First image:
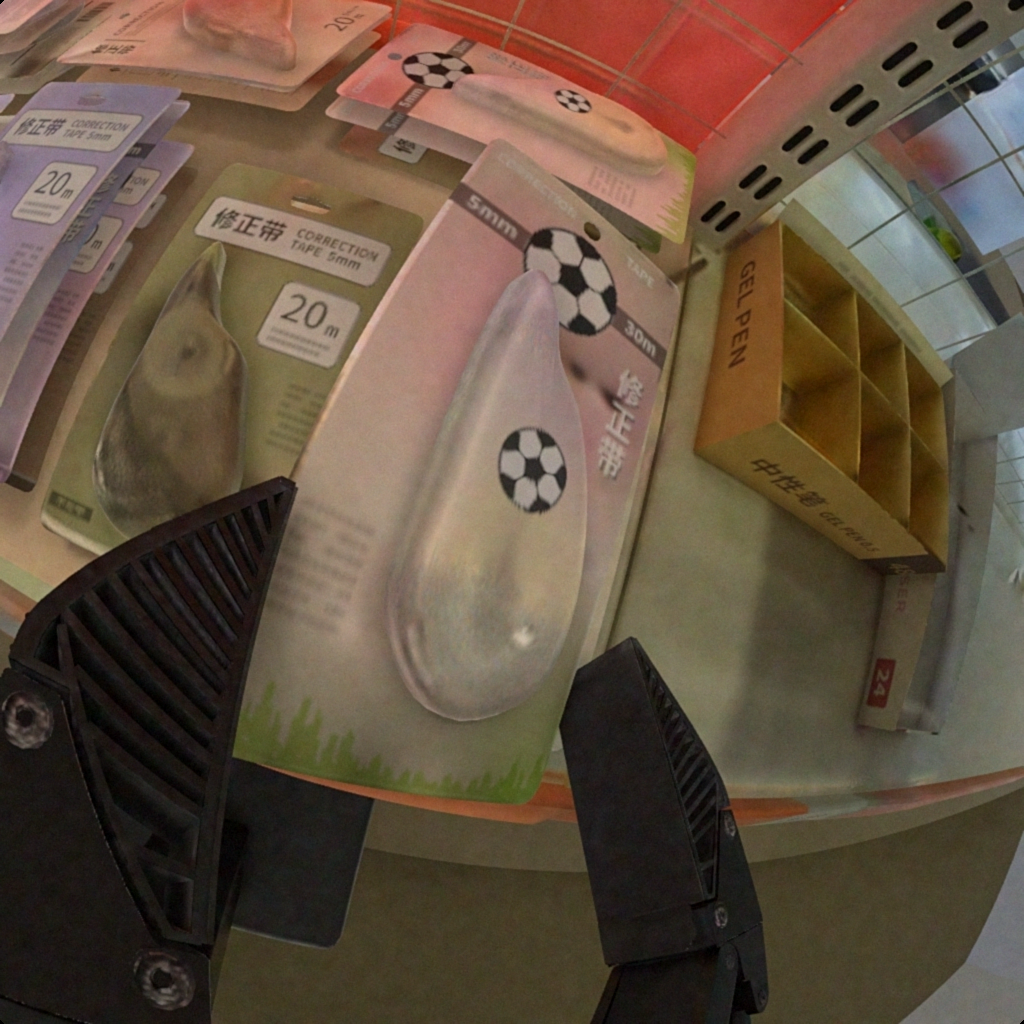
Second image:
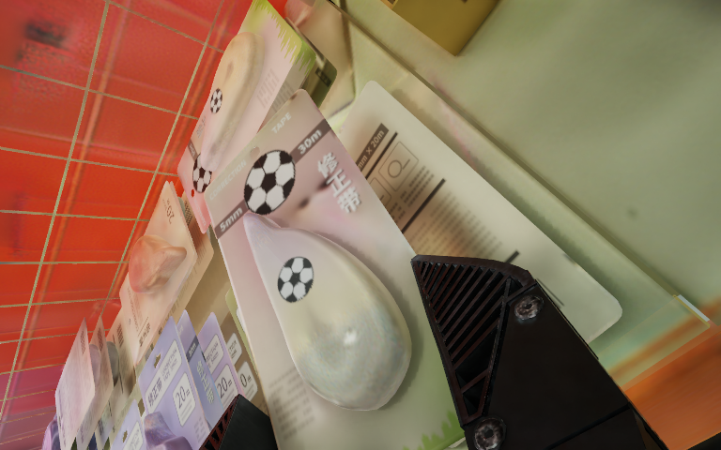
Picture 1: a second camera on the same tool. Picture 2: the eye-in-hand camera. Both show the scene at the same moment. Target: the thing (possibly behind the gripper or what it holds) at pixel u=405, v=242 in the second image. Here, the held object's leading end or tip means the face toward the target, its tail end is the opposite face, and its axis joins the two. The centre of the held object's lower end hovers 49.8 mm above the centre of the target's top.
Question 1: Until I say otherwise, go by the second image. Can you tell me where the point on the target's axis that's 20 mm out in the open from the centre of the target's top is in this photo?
(378, 240)
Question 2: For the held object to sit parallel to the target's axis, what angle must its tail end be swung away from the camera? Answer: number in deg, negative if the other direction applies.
11
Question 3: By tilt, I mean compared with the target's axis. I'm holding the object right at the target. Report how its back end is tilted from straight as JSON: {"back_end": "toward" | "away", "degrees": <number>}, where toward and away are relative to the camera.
{"back_end": "toward", "degrees": 11}
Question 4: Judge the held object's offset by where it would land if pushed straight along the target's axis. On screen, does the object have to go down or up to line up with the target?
Up
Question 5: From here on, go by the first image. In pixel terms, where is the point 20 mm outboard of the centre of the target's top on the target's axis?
(528, 485)
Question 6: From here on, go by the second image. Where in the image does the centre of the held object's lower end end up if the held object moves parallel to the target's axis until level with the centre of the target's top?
(385, 263)
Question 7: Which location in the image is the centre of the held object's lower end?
(308, 264)
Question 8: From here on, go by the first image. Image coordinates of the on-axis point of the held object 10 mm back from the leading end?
(538, 426)
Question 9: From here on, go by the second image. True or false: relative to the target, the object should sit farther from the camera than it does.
False
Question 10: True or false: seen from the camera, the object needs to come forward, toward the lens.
True
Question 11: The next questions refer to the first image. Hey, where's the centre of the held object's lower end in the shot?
(511, 434)
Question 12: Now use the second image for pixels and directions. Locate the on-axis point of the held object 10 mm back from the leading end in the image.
(292, 258)
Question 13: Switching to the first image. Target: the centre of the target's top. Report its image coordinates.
(507, 495)
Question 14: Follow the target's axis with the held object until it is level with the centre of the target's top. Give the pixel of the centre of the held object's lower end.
(462, 474)
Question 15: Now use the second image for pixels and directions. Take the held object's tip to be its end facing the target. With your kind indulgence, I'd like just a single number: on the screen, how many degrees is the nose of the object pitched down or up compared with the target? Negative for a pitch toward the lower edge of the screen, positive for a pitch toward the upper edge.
-14°
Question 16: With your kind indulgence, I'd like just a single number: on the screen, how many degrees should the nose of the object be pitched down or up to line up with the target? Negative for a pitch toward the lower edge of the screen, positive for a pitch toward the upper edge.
+14°
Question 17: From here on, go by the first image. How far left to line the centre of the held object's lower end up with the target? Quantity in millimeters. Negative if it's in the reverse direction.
-15.3
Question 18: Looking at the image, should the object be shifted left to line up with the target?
No
